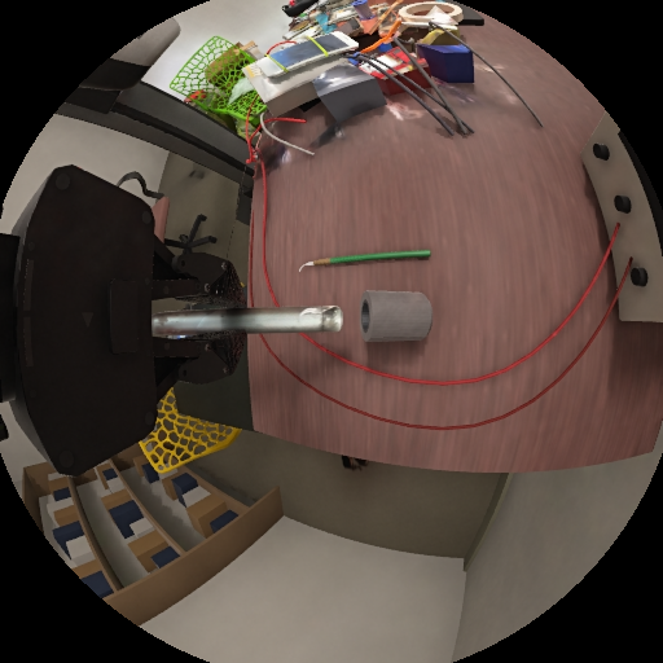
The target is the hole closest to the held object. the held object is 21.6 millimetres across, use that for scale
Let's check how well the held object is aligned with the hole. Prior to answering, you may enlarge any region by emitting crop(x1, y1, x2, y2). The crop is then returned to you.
crop(270, 230, 420, 380)
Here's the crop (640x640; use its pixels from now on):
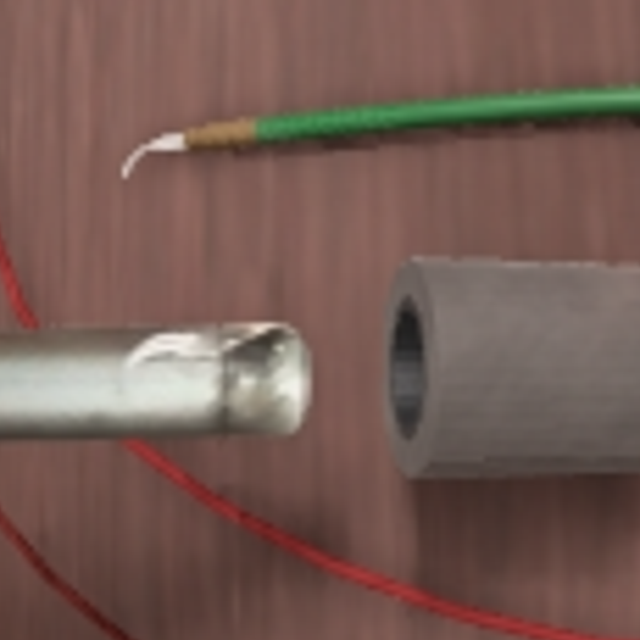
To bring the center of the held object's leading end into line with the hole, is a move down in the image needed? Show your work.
Leading end at [303, 379], hole at [406, 368]
Gap along the axis ≈ 18.1 mm
Pushed straight in, it lands at [393, 379]
Its miss has a component of 10.8 px down in the image
Scale that way ≈ 5.16 px/mm
Offset = 10.8 / 5.16 = 2.1 mm
Answer: no
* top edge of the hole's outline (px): [406, 307]
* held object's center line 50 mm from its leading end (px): [45, 384]
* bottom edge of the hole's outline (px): [407, 429]
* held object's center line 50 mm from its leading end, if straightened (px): [45, 383]
